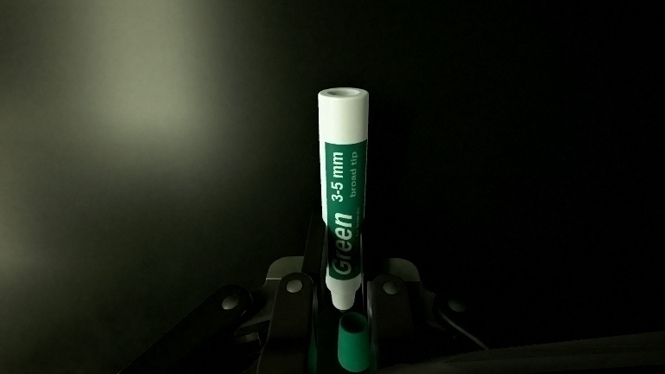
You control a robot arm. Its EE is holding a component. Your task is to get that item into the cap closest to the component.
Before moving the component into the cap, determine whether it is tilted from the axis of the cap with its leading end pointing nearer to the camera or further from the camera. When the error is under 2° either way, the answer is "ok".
further
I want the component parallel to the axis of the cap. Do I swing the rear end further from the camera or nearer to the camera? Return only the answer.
further
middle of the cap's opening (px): (353, 322)
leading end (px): (343, 310)
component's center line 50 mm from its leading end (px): (343, 234)
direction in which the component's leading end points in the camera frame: [0.02, 0.87, 0.49]
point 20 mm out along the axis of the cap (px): (354, 290)
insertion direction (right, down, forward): [0.01, 0.95, 0.30]
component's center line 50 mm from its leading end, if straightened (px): (342, 223)
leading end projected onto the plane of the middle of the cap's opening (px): (343, 321)
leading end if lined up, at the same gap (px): (354, 310)
